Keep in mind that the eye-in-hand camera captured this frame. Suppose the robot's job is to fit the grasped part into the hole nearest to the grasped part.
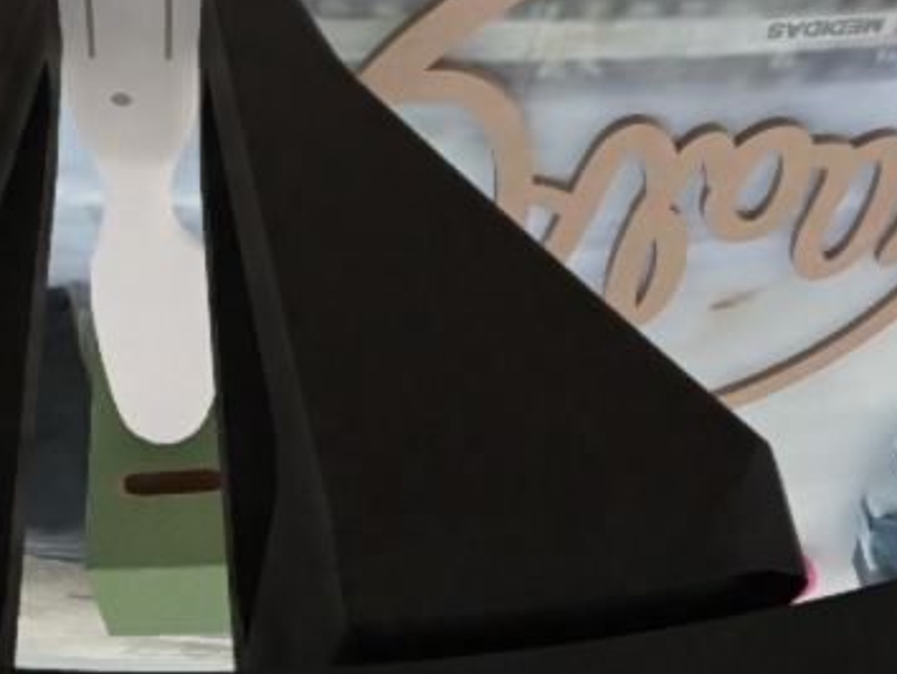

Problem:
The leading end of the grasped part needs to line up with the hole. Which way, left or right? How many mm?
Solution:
0 mm
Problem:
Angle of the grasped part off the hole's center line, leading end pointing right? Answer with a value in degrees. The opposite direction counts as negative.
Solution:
-4
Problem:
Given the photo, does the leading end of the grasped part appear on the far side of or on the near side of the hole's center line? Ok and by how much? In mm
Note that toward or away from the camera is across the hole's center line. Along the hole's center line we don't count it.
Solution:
0 mm
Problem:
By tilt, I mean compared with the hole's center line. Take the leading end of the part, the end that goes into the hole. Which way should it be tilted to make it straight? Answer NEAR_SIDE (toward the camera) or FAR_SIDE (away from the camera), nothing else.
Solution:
NEAR_SIDE
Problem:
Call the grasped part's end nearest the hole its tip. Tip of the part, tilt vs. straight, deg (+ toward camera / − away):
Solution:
-14°
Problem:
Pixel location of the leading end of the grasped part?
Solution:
(163, 440)
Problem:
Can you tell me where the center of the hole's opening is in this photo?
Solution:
(173, 482)
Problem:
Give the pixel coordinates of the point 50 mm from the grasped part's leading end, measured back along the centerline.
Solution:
(161, 329)
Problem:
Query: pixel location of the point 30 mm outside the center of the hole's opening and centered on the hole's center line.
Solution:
(154, 397)
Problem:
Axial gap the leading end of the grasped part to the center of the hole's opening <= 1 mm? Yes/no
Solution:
no
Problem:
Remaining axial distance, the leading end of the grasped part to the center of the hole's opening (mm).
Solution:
16 mm
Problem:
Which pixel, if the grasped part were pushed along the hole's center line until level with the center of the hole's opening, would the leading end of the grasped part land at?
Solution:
(172, 482)
